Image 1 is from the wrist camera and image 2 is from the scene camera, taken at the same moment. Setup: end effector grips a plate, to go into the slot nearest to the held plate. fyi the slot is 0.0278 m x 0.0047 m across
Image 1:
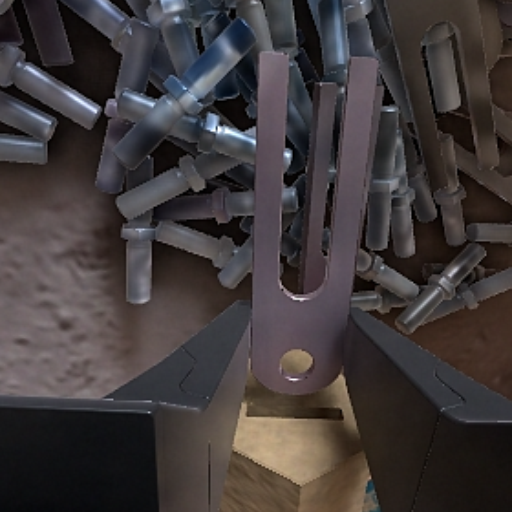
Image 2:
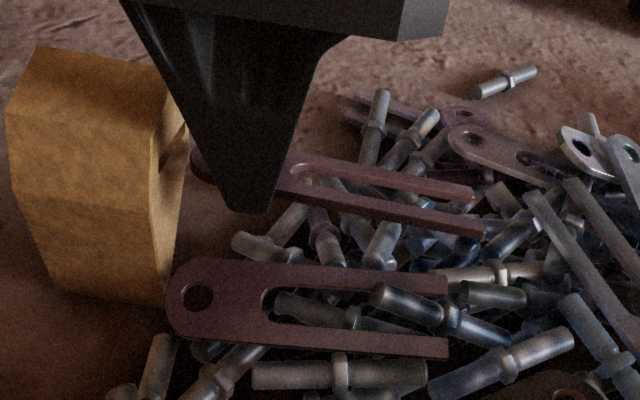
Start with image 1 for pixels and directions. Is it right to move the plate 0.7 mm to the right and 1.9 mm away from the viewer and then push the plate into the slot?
No. That move goes the wrong way. Shift the plate 0.7 mm to the right and 1.9 mm toward the viewer. Then guide it straight in.
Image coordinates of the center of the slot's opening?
(294, 412)
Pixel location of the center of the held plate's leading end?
(294, 392)
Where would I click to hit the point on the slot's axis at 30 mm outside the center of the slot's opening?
(303, 319)
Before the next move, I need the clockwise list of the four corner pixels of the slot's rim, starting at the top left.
(246, 404), (341, 408), (344, 420), (245, 416)
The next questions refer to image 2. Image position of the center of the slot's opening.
(172, 145)
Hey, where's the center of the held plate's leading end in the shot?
(191, 153)
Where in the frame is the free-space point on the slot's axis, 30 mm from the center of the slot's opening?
(274, 163)
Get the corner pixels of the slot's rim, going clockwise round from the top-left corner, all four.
(185, 119), (184, 133), (158, 174), (158, 159)
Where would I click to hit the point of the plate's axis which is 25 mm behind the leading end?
(275, 171)
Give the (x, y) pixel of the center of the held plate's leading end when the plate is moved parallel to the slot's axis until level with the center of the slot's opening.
(172, 150)
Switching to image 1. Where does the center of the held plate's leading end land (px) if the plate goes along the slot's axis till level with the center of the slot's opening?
(292, 407)
